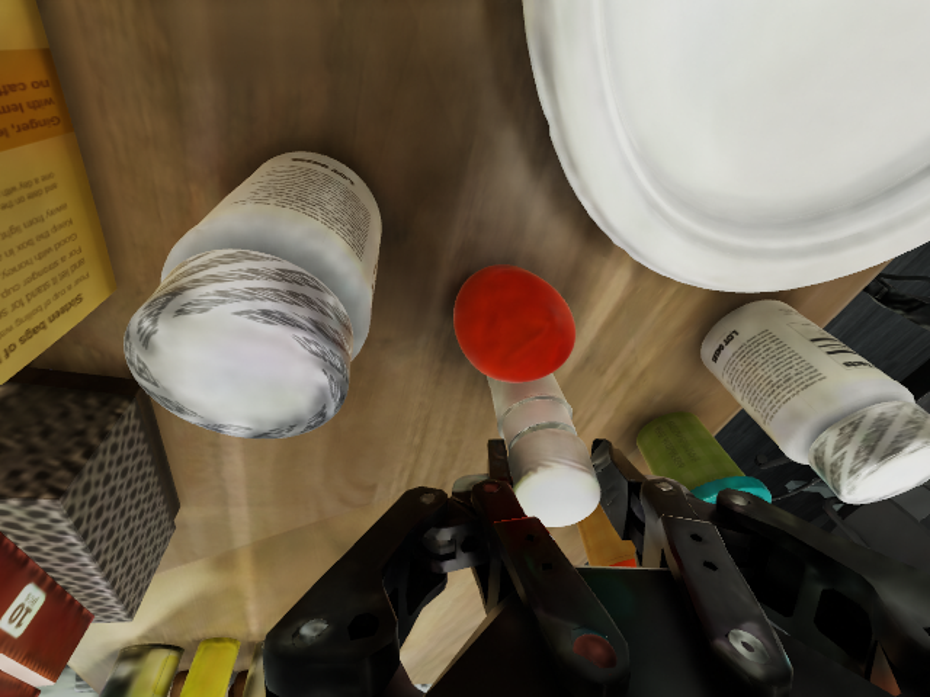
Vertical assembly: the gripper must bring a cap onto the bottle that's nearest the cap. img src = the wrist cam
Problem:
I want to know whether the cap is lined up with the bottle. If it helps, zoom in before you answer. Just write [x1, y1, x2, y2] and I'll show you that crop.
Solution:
[460, 380, 610, 530]
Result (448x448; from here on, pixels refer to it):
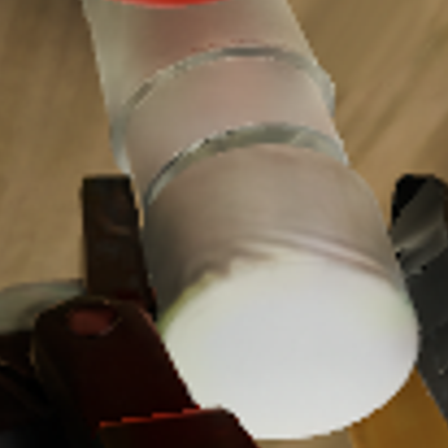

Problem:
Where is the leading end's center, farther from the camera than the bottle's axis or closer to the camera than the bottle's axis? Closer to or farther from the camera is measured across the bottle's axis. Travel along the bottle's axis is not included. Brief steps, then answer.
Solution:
Leading end at (259, 237), bottle at (246, 195)
Gap along the axis ≈ 5.9 mm
Pushed straight on, it lands at (247, 201)
Its miss has a component of 7.0 px farther from the camera
Scale that way ≈ 4.23 px/mm
Offset = 7.0 / 4.23 = 1.7 mm
Answer: Farther

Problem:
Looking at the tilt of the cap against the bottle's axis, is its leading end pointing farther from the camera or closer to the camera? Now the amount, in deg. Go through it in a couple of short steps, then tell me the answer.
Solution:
If it were straight, the cap would be seen about 57° from end-on
It's seen about 46° from end-on
Its tail end leans 57 - 46 = 11° closer to the camera, so its leading end points farther from the camera
Answer: Farther, 11°

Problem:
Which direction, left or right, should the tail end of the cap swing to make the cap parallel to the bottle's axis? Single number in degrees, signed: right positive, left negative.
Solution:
3

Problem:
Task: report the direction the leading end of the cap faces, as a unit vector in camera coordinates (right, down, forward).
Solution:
[0.01, -0.49, 0.87]

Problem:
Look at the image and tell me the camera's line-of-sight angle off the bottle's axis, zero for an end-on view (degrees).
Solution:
55°

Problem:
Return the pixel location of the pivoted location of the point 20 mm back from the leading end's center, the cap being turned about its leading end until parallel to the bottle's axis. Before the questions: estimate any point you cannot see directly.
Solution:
(304, 375)
